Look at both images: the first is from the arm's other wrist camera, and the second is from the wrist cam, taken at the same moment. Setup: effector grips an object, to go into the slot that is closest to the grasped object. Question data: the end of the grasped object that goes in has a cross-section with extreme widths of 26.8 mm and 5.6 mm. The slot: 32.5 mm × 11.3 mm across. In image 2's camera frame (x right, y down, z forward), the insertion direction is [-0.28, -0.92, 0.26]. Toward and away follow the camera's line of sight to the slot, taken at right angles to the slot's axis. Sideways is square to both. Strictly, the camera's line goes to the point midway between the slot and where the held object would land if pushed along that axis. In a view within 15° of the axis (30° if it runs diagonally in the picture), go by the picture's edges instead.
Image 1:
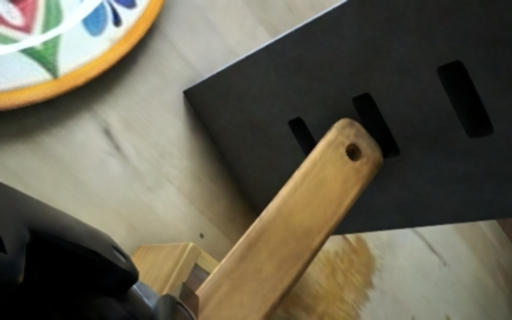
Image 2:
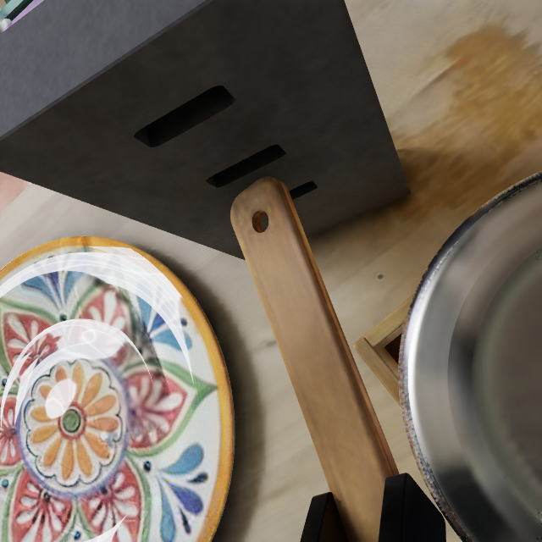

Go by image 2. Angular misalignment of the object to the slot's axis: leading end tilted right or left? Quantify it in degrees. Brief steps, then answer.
Leading end at [251, 189]
50 mm back along its center line: [297, 307]
If it were straight, that would be at [289, 310]
The difference has a component of 7.8 px right
At about 2.8 px/mm, that's 7.8 / 2.8 = 2.8 mm
Its rear end leans asin(2.8 / 50) = 3° that way, so its leading end points left
Final answer: left, 3 degrees

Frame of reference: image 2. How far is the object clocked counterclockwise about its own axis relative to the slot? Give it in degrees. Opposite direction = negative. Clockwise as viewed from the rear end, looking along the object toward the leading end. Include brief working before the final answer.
Across its leading end, its midline runs from [234, 202] to [270, 174]
Matched to the slot, that would run from [230, 201] to [273, 176]
So it's rolled about 15° counterclockwise
Final answer: 15

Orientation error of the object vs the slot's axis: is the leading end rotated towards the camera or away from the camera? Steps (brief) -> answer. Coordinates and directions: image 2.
Leading end at [251, 189]
50 mm back along its center line: [297, 307]
If it were straight, that would be at [289, 310]
The difference has a component of 1.2 px towards the camera
At about 0.47 px/mm, that's 1.2 / 0.47 = 2.6 mm
Its rear end leans asin(2.6 / 50) = 3° that way, so its leading end points away from the camera
Final answer: away
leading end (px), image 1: [364, 136]
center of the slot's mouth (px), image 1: [376, 126]
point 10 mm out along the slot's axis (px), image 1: [365, 137]
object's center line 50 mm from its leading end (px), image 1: [308, 205]
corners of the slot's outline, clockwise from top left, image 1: [349, 98], [369, 91], [402, 155], [382, 159]
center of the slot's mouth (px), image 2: [245, 167]
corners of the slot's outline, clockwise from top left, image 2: [203, 180], [276, 142], [287, 154], [217, 188]
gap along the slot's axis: 9.3 mm
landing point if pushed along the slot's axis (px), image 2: [245, 168]
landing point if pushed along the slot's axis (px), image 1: [374, 126]
